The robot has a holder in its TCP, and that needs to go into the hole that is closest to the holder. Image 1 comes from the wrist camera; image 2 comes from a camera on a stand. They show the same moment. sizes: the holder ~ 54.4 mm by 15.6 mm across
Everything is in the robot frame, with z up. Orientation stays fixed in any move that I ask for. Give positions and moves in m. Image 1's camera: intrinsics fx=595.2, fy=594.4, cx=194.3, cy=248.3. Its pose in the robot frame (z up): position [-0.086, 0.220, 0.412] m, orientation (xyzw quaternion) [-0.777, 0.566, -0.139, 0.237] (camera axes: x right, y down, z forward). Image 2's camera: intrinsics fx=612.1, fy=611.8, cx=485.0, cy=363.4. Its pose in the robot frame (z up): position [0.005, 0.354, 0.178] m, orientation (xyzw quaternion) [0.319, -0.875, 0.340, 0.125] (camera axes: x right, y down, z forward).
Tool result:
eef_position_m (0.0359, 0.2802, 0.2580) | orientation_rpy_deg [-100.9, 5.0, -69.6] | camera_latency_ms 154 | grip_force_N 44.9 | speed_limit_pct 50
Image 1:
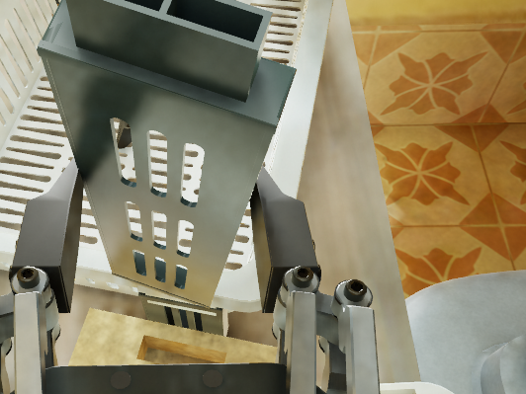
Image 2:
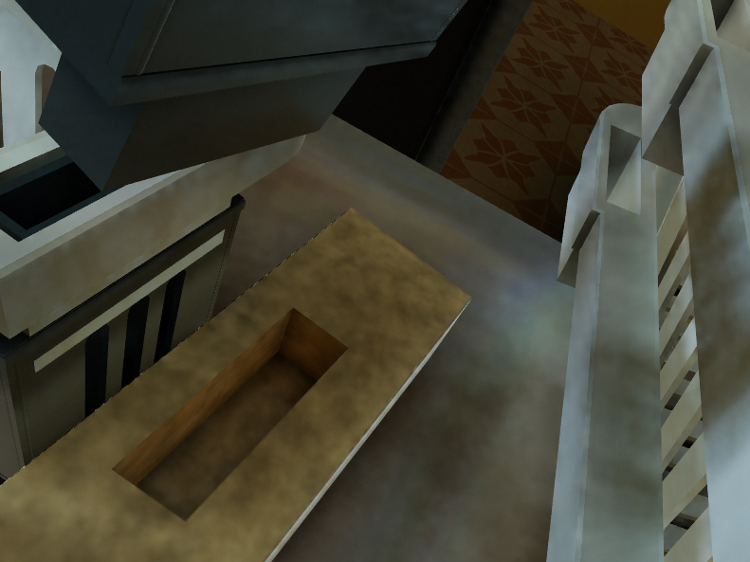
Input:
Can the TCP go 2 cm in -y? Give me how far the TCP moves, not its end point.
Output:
(0.0000, -0.0200, 0.0000)
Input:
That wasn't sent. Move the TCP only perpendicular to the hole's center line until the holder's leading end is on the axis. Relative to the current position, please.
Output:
(-0.0120, -0.0086, 0.0000)
